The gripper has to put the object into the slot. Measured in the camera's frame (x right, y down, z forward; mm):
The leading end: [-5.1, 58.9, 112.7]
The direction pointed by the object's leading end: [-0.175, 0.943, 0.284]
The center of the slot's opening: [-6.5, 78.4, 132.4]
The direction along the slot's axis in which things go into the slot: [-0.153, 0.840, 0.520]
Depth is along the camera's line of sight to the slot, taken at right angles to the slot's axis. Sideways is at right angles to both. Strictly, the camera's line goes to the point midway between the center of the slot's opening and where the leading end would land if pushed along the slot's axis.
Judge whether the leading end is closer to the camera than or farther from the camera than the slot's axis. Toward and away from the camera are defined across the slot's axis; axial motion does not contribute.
closer

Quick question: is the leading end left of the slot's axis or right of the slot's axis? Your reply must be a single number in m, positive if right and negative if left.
-0.0015

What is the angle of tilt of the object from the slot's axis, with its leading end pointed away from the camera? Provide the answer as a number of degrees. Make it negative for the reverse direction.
-15
